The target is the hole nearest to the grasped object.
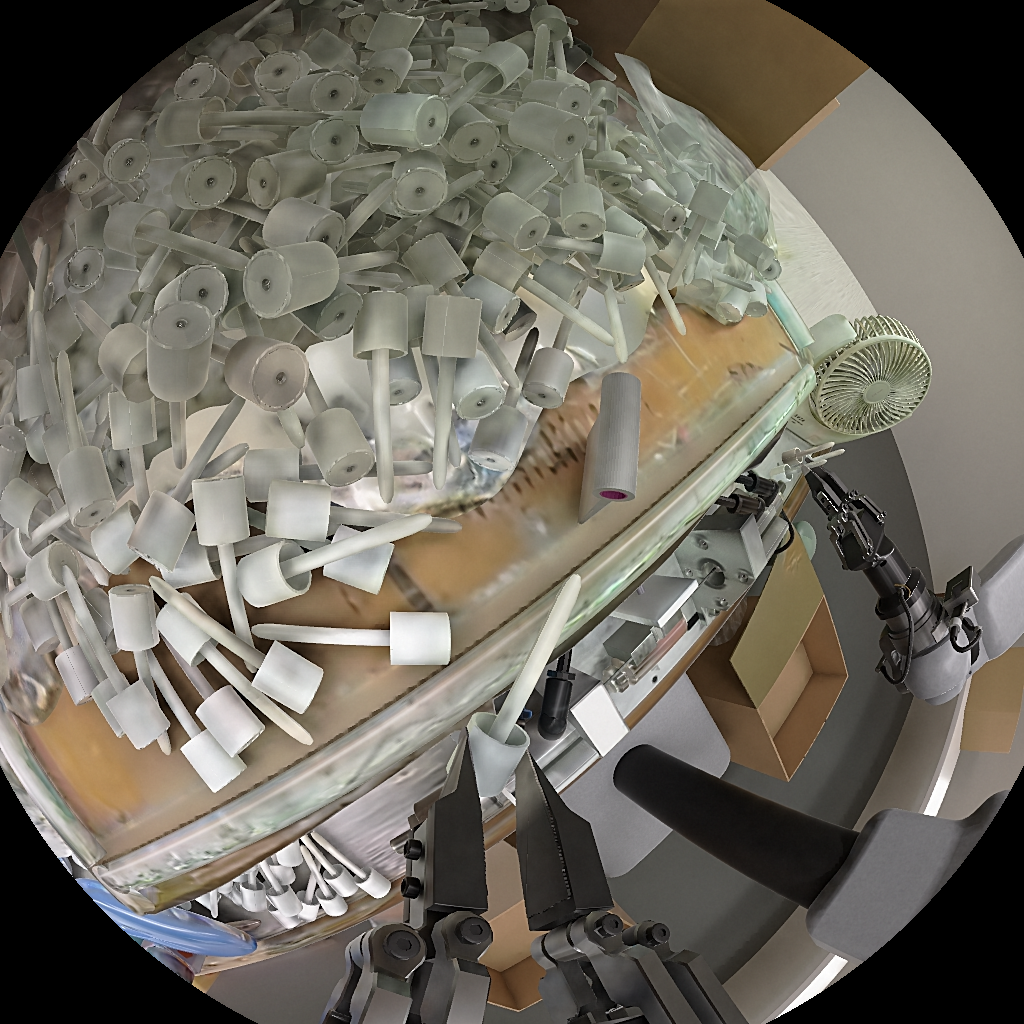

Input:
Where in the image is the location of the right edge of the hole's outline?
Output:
[625, 496]

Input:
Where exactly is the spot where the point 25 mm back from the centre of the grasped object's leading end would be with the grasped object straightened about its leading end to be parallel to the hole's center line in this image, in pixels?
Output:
[564, 659]

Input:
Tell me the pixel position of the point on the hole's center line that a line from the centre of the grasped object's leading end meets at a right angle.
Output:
[603, 580]

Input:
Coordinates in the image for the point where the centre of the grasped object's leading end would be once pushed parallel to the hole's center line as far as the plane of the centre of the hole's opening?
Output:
[589, 482]

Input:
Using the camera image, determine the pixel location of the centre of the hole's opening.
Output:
[613, 495]

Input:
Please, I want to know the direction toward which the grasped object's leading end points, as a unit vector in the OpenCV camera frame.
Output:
[0.42, -0.91, 0.08]

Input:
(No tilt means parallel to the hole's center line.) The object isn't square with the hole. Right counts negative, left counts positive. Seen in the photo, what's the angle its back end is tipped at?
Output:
17°

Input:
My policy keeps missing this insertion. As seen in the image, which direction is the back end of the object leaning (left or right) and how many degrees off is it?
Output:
Left, 17 degrees

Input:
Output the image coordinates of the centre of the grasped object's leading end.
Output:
[577, 574]

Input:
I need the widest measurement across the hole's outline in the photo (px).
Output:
24

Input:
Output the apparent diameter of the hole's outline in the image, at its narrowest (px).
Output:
7

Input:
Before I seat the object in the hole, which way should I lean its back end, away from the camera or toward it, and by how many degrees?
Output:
Toward the camera, by 5 degrees.

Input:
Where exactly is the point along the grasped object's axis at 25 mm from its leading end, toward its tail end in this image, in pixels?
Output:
[540, 651]

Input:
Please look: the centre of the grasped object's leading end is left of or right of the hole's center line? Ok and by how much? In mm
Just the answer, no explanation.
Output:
8 mm left

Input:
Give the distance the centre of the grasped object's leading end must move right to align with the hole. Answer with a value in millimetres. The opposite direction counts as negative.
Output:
8

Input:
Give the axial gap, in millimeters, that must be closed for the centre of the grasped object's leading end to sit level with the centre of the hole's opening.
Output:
28 mm

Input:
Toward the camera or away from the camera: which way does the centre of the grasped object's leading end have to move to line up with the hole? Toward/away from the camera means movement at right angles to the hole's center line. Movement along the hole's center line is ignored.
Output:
away
